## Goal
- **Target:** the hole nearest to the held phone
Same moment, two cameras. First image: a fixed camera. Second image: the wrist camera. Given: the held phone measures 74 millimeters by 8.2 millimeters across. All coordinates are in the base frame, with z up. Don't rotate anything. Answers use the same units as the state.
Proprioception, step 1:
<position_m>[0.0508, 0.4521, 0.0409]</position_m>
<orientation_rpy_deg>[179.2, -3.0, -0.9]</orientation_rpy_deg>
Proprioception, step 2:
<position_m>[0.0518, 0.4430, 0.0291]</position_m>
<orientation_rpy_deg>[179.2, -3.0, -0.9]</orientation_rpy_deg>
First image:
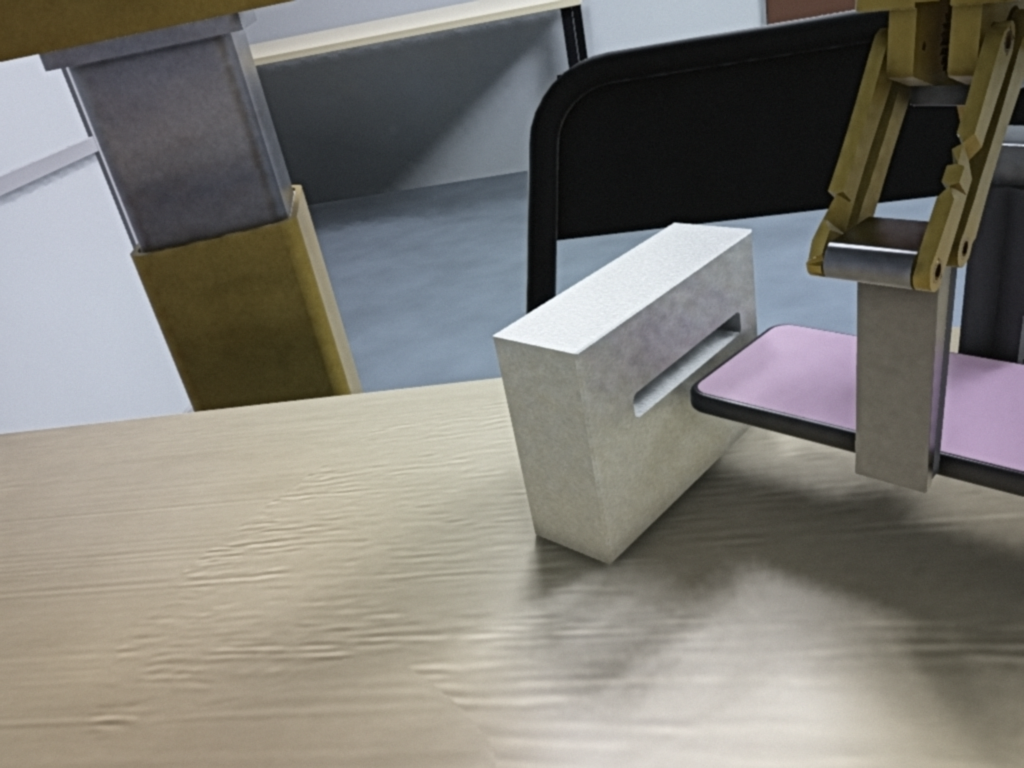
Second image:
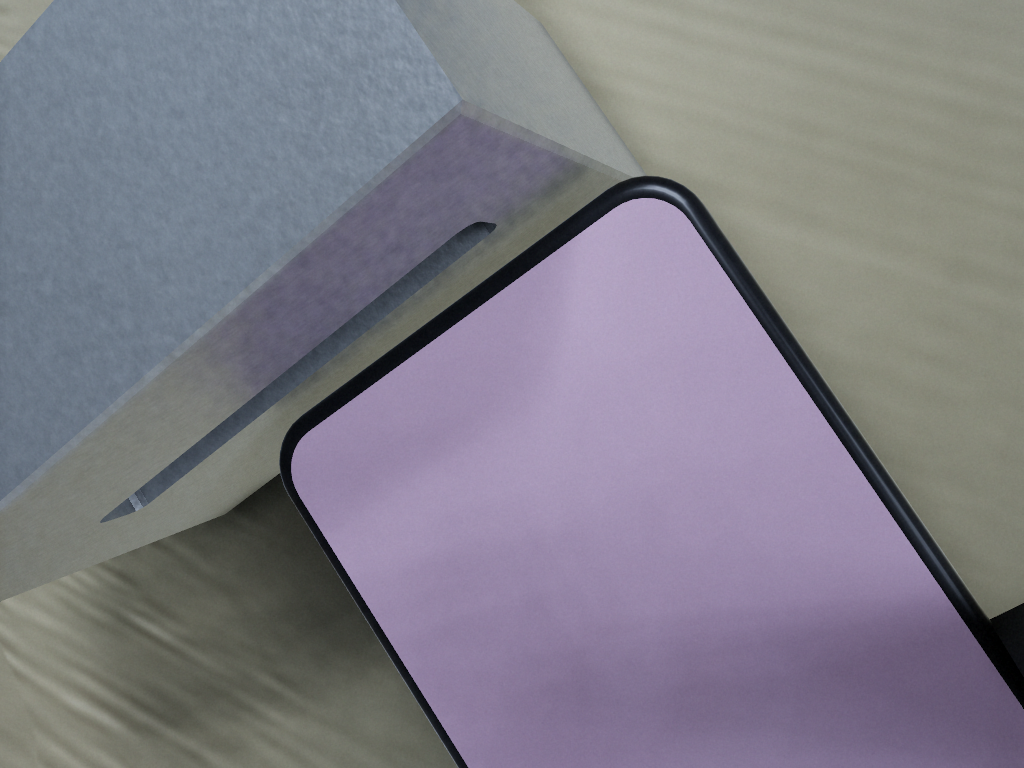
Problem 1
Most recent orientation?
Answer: [179.2, -3.0, -0.9]
